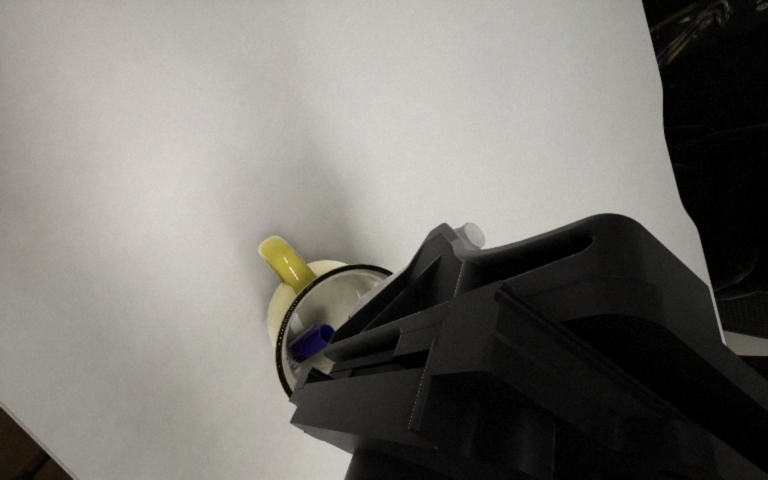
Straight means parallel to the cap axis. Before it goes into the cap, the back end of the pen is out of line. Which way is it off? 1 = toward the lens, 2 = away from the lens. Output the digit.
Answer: 1
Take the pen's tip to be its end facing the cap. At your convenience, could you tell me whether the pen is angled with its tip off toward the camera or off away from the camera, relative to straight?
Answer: Away
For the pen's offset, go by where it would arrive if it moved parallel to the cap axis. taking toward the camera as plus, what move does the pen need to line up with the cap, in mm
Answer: +2.7 mm
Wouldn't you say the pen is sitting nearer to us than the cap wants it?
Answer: No
